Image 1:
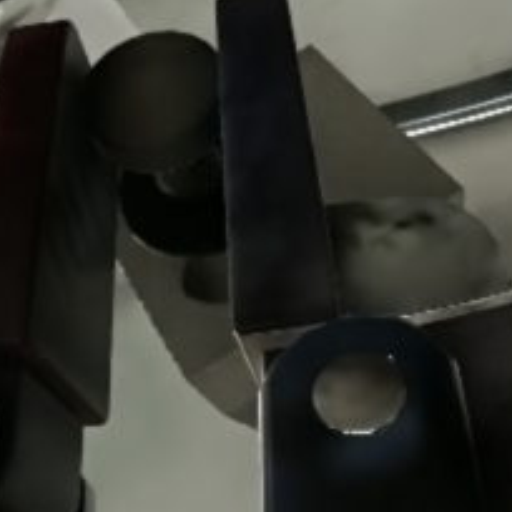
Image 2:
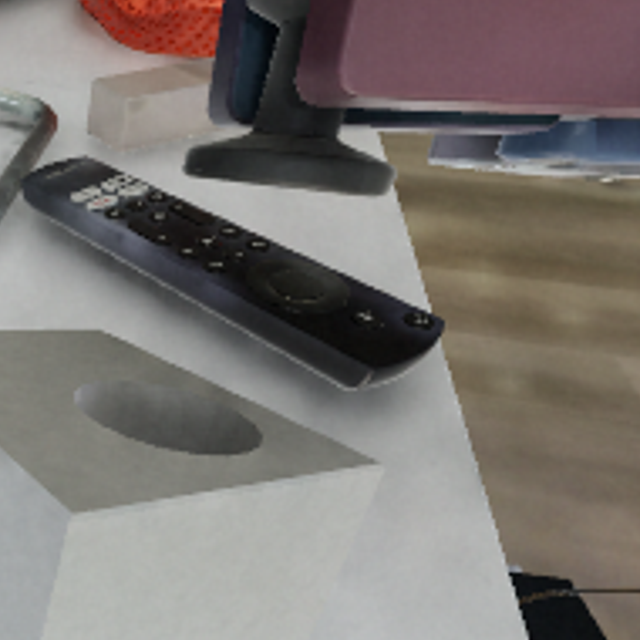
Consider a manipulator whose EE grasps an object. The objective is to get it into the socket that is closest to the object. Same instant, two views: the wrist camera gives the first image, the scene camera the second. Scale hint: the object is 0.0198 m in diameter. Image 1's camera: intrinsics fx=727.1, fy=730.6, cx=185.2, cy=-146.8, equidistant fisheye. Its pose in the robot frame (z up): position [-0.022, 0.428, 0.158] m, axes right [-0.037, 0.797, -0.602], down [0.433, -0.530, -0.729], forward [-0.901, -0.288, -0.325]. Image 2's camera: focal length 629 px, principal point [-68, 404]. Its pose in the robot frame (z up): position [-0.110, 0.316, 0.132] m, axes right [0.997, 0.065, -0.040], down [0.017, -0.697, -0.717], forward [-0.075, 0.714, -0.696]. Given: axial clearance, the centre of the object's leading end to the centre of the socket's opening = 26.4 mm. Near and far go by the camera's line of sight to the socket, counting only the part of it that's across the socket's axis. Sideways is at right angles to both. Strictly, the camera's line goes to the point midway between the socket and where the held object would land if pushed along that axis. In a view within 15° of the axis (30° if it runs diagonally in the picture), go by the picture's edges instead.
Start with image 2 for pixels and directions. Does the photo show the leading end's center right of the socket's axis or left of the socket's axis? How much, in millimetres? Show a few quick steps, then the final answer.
Leading end at [278, 187], socket at [164, 413]
Gap along the axis ≈ 26.4 mm
Pushed straight in, it lands at [208, 411]
Its miss has a component of 41.7 px right
Scale that way ≈ 8.84 px/mm
Offset = 41.7 / 8.84 = 4.7 mm
So: 4.7 mm right
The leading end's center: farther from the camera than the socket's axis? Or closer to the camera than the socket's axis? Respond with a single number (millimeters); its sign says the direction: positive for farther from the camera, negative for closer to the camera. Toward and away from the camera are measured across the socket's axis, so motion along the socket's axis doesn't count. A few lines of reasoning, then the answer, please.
Image 2: leading end at [278, 187], socket at [164, 413]
Image 1: leading end at [200, 192], socket at [225, 241]
Let g be the gap along the axis, d the offset away from image 2's camera, and s the offset to the right in image 2
s ≈ 4.7 mm
In image 2 it looks 26.3 mm out along the axis: 0.94 g + 0.33 d - 0.01 s = 26.3
In image 1 it looks 7.1 mm out along the axis: 0.49 g - 0.61 d - 0.63 s = 7.1
Solving: g = 26.4 mm, d = 4.7 mm
So: +4.7
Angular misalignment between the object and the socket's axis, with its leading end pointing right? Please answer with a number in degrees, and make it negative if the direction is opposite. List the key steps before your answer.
Leading end at [278, 187]
10 mm back along its center line: [308, 83]
If it were straight, that would be at [310, 83]
The difference has a component of 1.4 px left
At about 11.01 px/mm, that's 1.4 / 11.01 = 0.1 mm
Its rear end leans asin(0.1 / 10) = 1° that way, so its leading end points right
So: +1
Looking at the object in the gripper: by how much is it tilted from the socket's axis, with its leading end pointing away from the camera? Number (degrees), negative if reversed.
0
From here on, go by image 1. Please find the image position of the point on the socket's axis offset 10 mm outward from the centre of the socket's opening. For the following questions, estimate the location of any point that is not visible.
[210, 213]
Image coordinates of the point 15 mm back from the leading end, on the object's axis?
[167, 123]
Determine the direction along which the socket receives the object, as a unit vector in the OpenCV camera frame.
[0.26, 0.81, 0.52]
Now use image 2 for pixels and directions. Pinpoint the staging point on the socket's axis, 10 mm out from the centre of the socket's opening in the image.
[187, 333]
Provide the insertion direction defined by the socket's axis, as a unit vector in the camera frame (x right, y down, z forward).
[-0.12, 0.92, 0.38]
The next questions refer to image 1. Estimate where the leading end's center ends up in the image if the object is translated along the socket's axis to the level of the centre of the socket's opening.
[243, 273]
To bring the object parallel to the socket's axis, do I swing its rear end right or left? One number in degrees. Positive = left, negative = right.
+1
